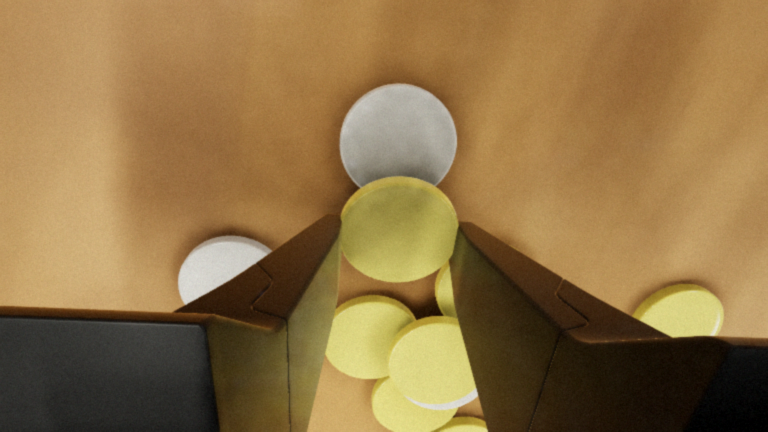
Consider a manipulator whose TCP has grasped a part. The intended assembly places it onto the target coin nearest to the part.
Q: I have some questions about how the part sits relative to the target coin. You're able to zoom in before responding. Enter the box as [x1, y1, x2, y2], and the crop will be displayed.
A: [160, 0, 580, 420]
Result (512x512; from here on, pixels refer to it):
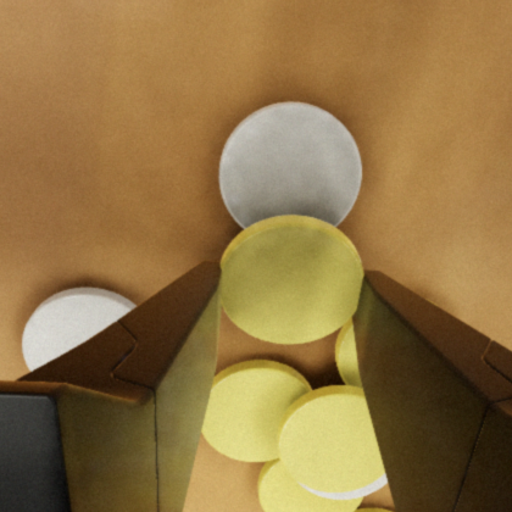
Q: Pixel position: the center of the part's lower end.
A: (290, 278)
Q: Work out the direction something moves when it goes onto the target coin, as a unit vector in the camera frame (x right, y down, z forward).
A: [-0.08, -0.40, 0.91]
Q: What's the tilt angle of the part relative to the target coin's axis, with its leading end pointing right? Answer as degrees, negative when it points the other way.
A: +6
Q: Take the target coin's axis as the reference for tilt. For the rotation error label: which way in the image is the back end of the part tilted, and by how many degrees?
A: Left, 6°
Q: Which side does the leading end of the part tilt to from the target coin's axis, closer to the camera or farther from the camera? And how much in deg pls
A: 7° closer
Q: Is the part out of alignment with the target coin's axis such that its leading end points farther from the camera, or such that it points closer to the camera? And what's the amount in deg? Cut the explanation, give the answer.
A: 7° closer
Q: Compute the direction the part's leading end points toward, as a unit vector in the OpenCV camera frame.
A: [-0.01, -0.53, 0.85]
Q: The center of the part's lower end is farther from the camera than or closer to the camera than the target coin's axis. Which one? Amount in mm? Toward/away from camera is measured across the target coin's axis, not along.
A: 17.1 mm farther
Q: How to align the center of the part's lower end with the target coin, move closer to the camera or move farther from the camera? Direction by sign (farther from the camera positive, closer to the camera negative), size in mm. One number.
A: -17.1
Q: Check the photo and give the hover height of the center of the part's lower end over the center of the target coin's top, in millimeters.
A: 7.4
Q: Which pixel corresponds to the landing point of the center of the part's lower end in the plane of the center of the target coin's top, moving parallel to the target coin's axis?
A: (286, 262)
